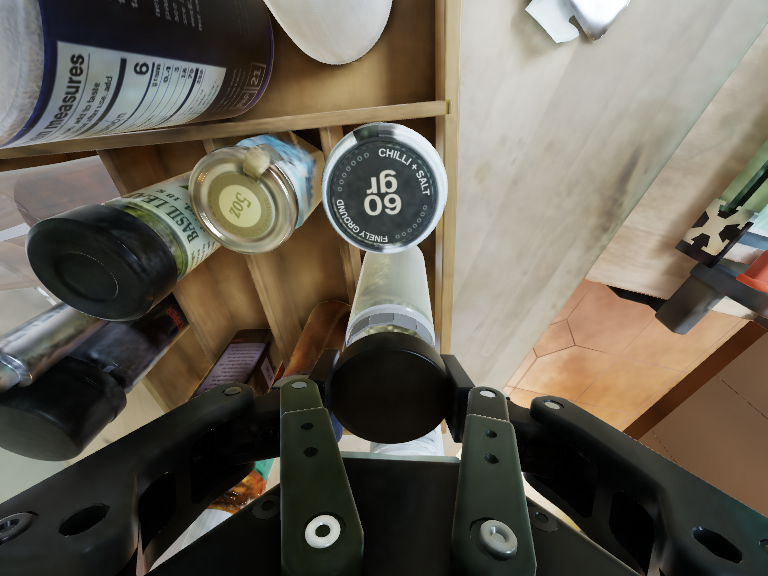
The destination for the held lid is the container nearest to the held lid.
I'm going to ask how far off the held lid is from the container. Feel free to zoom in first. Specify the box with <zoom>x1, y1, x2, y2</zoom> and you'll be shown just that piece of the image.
<zoom>260, 230, 450, 420</zoom>
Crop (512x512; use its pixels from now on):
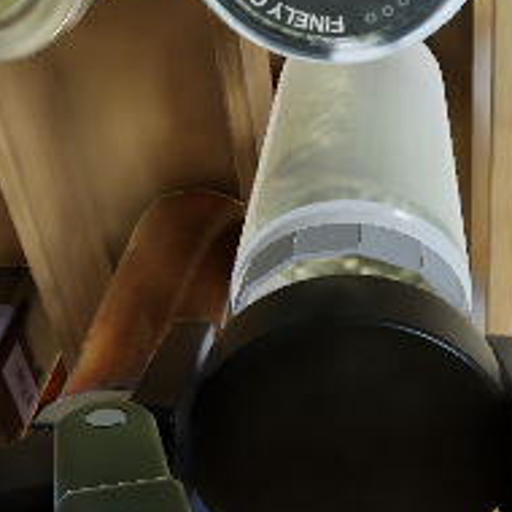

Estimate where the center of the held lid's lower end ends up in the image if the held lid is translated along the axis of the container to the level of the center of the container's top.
(352, 333)

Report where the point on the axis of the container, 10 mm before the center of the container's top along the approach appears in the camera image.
(346, 383)

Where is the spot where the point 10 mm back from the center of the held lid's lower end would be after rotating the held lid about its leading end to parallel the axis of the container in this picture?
(347, 454)

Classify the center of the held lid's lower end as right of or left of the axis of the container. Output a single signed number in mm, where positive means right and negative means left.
0.6

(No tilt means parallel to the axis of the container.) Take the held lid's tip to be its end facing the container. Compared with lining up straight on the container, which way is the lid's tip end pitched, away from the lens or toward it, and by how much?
Away from the lens, 9°

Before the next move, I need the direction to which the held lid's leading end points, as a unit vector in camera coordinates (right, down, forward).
[0.02, -0.39, 0.92]

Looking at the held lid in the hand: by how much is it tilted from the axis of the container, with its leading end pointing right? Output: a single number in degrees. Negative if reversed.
-1

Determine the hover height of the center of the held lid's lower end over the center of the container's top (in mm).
16.5 mm

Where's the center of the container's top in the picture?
(348, 342)

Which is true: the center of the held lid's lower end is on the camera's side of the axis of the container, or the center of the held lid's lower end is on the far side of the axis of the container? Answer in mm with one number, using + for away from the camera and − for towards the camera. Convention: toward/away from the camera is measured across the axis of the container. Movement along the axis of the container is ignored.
-2.2

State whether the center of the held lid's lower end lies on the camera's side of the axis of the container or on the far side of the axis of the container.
Camera's side

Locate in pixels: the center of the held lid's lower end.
(349, 404)
